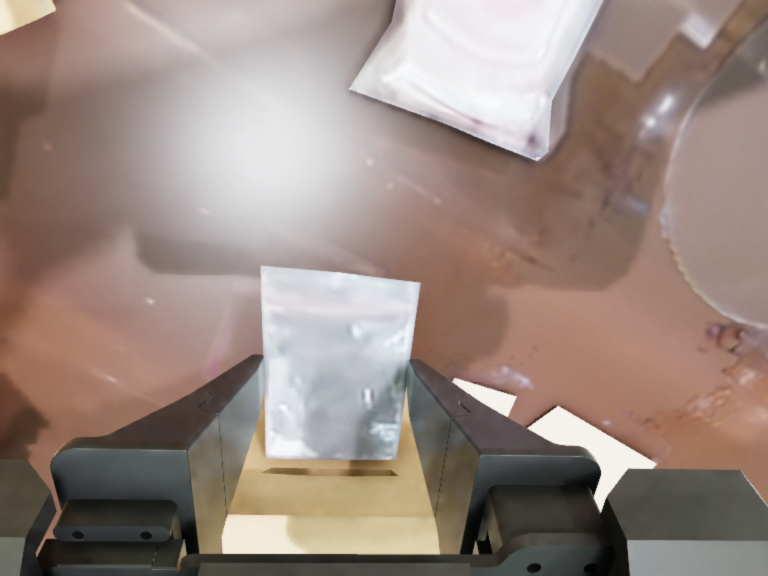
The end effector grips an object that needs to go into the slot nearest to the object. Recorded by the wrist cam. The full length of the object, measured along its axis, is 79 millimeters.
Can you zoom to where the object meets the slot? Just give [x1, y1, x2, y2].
[200, 210, 540, 550]
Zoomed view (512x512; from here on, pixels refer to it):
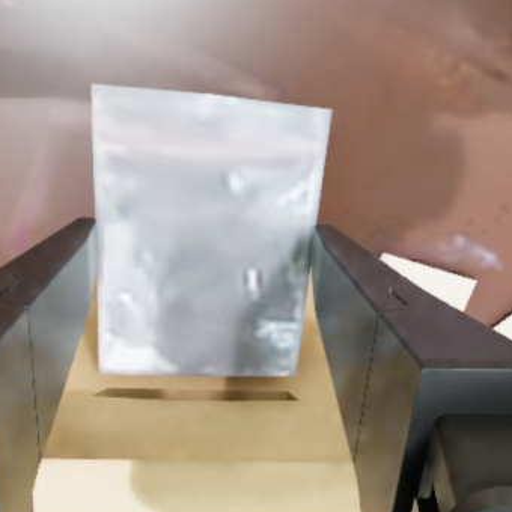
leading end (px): (198, 375)

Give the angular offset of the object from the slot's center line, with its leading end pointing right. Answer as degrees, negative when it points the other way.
1.1
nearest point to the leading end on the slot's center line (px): (196, 384)

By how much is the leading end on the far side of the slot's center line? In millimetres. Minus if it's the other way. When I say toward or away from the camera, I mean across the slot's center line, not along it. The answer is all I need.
3.1

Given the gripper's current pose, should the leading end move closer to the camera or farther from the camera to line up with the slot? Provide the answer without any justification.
closer
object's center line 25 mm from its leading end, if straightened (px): (202, 295)
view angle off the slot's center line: 44.0 degrees

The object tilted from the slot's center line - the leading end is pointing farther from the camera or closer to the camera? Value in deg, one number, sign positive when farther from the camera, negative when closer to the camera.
0.1
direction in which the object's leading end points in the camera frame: [-0.06, 0.87, 0.49]
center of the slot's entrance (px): (196, 395)
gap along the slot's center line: 3.6 mm
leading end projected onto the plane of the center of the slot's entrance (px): (197, 386)
